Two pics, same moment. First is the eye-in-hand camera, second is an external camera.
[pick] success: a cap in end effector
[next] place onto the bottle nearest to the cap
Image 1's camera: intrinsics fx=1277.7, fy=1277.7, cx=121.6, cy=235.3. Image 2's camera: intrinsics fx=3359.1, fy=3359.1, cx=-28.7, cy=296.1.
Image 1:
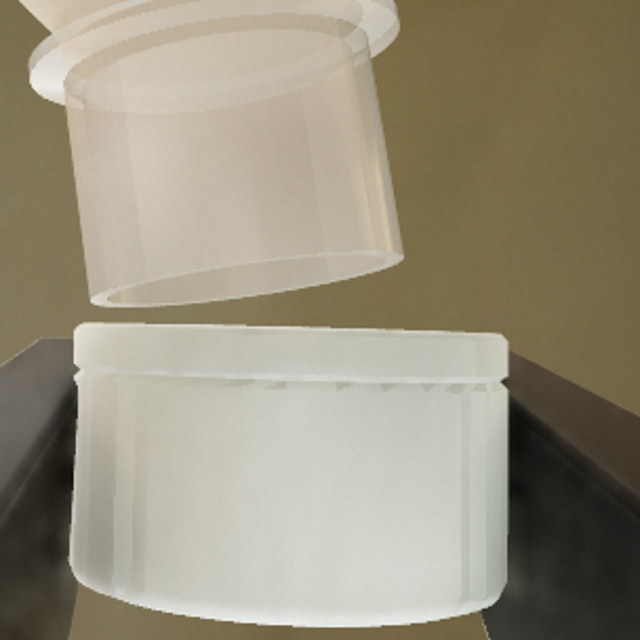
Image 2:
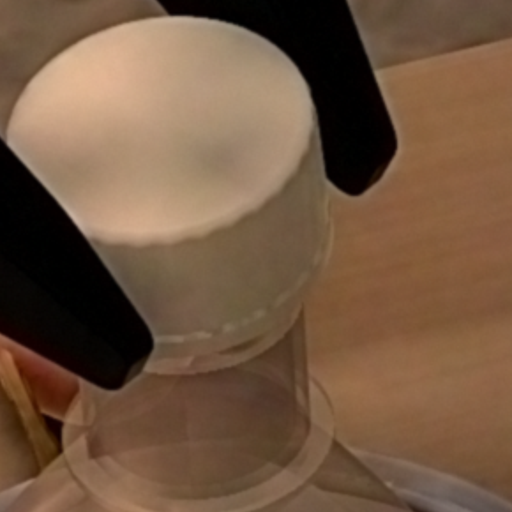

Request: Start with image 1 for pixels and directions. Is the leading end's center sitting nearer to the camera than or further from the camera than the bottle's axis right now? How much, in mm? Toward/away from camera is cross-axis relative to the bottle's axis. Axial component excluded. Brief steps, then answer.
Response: Image 1: leading end at (286, 329), bottle at (245, 282)
Image 2: leading end at (181, 245), bottle at (186, 297)
Let g be the gap along the axis, d the offset away from image 1's camera, and s the offset to the right in image 1
s ≈ 2.6 mm
In image 1 it looks 4.0 mm out along the axis: 0.99 g + 0.11 d = 4.0
In image 2 it looks 0.0 mm across the axis (right is positive): 0.7 d + 0.71 s = 0.0
Solving: g = 4.3 mm, d = -2.6 mm
Answer: 2.6 mm nearer
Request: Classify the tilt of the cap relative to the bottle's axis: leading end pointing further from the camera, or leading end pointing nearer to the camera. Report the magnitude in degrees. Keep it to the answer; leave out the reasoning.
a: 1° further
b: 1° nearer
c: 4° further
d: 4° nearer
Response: d
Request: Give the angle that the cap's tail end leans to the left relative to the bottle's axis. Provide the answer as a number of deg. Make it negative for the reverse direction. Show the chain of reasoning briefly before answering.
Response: Leading end at (286, 329)
10 mm back along its center line: (284, 461)
If it were straight, that would be at (306, 461)
The difference has a component of 21.3 px to the left
At about 13.34 px/mm, that's 21.3 / 13.34 = 1.6 mm
Its tail end leans asin(1.6 / 10) = 9° that way, so its leading end points to the right
Answer: 9
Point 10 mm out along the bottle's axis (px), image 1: (263, 408)
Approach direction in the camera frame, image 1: [-0.12, -0.98, 0.16]
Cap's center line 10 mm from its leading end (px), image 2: (168, 181)
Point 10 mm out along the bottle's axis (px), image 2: (179, 224)
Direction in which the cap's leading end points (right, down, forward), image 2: [0.18, 0.66, 0.73]
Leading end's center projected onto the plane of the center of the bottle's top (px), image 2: (184, 276)
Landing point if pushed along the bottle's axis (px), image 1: (278, 273)
